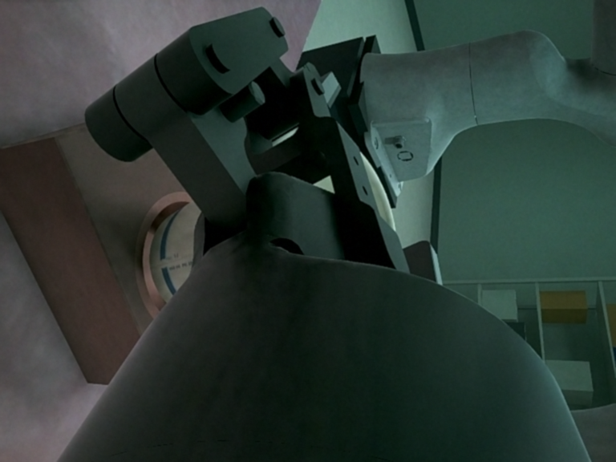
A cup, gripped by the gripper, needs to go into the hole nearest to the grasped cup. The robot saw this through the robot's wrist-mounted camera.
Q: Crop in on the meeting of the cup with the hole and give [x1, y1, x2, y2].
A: [40, 140, 280, 380]
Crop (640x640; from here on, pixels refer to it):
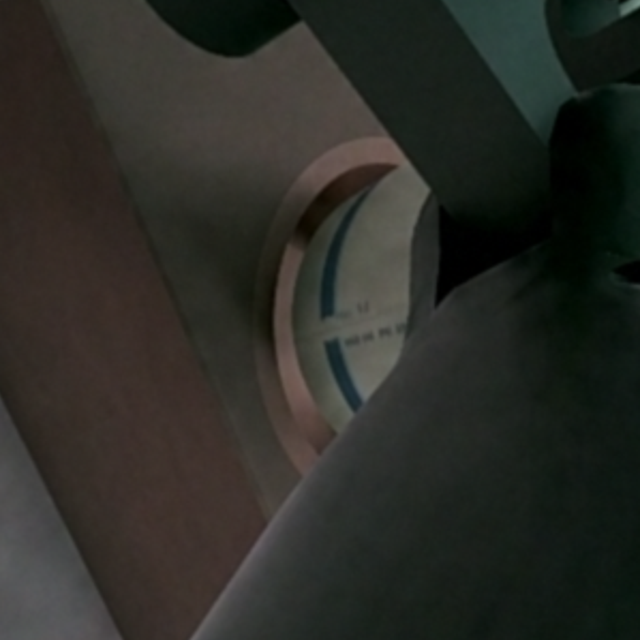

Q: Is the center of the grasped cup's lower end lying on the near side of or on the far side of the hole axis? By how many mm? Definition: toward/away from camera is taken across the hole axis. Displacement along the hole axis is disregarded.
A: Near side, 4.1 mm

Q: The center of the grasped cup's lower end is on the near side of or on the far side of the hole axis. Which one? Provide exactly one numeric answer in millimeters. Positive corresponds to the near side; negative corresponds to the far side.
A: 4.1

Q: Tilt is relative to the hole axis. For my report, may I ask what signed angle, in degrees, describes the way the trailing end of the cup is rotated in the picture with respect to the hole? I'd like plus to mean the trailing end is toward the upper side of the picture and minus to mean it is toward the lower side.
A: +6.7°

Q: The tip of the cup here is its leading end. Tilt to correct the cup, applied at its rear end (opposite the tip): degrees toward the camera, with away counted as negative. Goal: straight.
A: -18.8°

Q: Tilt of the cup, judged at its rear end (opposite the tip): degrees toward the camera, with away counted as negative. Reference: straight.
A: 18.8°

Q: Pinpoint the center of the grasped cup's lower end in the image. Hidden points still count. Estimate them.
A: (429, 325)

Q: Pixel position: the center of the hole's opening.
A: (394, 324)

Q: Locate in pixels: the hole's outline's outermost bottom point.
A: (401, 487)

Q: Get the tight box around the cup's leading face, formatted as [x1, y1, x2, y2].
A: [290, 180, 548, 476]

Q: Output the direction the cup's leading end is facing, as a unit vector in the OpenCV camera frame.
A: [-0.71, 0.19, 0.68]

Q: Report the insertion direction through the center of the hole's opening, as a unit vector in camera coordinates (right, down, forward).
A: [-0.90, 0.07, 0.42]

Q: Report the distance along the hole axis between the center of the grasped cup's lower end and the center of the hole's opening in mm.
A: 11.0 mm

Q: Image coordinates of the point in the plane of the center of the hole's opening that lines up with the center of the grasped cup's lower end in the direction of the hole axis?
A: (379, 327)
